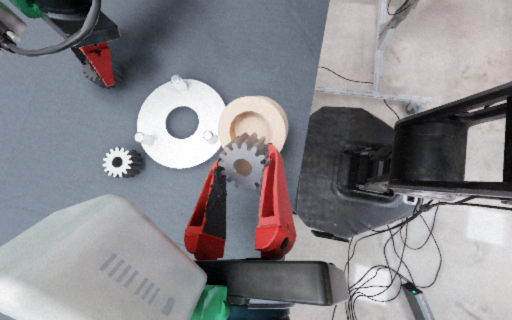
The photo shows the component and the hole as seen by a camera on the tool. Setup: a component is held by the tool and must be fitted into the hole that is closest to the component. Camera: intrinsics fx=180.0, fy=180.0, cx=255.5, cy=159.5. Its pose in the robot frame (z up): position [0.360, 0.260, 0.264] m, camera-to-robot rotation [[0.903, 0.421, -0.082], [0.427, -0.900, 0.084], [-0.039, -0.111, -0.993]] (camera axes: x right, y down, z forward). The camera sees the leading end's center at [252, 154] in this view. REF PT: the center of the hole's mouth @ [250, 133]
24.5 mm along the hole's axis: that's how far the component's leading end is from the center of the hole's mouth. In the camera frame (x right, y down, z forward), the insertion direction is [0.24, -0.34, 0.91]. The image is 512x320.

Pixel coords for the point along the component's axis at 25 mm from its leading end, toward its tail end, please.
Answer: [242, 167]
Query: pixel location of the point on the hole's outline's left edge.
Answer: [229, 132]
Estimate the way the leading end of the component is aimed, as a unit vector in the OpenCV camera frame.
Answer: [0.30, -0.42, 0.86]
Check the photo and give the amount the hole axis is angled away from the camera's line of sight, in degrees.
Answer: 19.7°
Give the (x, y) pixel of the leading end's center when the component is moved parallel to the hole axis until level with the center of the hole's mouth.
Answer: [259, 147]
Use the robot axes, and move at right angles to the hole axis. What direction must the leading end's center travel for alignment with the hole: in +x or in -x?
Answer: -x
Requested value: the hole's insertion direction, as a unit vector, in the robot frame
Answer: [0.00, 0.48, -0.88]
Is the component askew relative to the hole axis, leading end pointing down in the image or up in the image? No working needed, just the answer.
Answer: up
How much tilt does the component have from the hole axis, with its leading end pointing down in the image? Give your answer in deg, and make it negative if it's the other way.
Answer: -5.7
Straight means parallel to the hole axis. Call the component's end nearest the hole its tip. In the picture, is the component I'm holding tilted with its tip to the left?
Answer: No
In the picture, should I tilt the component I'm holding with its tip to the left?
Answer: Yes
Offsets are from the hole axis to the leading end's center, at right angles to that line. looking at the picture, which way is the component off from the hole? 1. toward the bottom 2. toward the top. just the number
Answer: 1
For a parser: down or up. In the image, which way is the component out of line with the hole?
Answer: down
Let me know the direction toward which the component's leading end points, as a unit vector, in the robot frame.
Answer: [0.02, 0.58, -0.81]
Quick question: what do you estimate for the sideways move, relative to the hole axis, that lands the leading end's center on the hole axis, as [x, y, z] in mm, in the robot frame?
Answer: [-13.7, 8.1, 4.4]
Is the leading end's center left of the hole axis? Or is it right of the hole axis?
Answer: right
